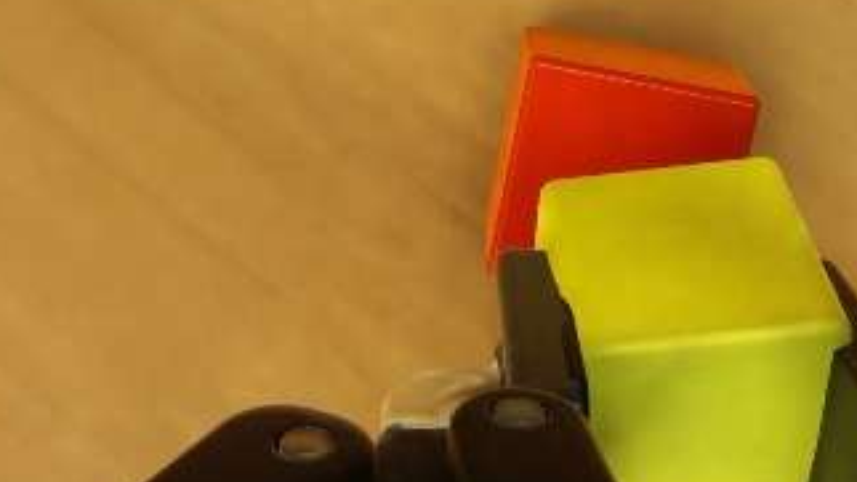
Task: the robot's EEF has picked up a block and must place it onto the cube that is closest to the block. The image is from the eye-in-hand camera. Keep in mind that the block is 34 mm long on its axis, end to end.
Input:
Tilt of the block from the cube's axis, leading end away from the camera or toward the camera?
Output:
toward
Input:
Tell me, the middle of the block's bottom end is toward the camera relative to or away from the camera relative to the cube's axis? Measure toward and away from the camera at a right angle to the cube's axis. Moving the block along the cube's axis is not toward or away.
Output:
away
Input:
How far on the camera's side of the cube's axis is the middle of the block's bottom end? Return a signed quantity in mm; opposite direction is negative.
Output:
-3.5
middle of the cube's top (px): x=622, y=189
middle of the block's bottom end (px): x=645, y=263
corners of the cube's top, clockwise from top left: x=528, y=55, x=764, y=98, x=713, y=318, x=485, y=277
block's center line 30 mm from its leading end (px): x=685, y=421
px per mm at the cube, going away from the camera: 6.9
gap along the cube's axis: 22.2 mm
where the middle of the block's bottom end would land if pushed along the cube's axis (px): x=628, y=213
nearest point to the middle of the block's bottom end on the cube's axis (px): x=639, y=236
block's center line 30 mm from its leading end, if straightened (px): x=676, y=353
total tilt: 16°
